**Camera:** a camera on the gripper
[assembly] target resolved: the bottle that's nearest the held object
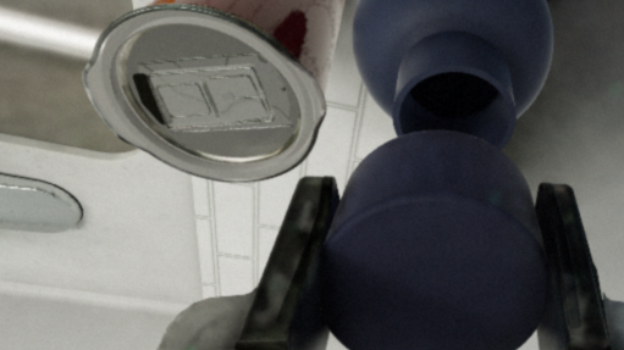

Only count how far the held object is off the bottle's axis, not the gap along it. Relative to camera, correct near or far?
Far
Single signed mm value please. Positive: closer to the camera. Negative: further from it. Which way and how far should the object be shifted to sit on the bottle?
-5.0
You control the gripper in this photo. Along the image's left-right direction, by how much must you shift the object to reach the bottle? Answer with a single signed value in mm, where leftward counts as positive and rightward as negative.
-3.9 mm
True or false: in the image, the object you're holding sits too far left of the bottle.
True
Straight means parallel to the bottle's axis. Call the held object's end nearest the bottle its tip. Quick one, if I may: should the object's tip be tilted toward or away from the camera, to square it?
Toward
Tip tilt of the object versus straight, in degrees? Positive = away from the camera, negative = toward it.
+12.9°
